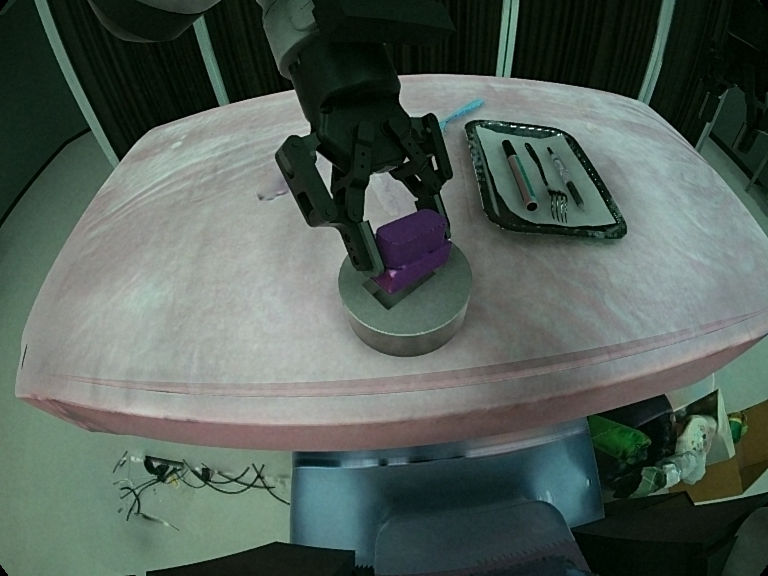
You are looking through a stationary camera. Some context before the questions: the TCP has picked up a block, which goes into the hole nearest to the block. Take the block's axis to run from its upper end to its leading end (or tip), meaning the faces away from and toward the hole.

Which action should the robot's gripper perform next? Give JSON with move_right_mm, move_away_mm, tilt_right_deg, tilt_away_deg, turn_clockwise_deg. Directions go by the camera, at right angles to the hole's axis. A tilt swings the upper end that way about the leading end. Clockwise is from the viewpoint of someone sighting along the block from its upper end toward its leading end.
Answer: {"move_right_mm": -2.1, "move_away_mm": 0.8, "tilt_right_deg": -7, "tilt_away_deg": -12, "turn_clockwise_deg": 1}

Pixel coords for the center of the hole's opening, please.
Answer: [405, 274]

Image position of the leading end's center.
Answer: [407, 266]

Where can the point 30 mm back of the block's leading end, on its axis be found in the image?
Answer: [412, 234]

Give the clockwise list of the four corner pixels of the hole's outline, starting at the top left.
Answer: [361, 284], [419, 243], [447, 264], [387, 310]

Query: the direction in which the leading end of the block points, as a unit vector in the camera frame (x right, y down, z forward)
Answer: [-0.07, 0.72, 0.69]

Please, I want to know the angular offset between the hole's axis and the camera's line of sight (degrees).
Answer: 37°

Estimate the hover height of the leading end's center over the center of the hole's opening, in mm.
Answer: 12 mm

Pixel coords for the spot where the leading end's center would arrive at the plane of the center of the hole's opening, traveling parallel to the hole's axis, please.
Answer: [407, 275]
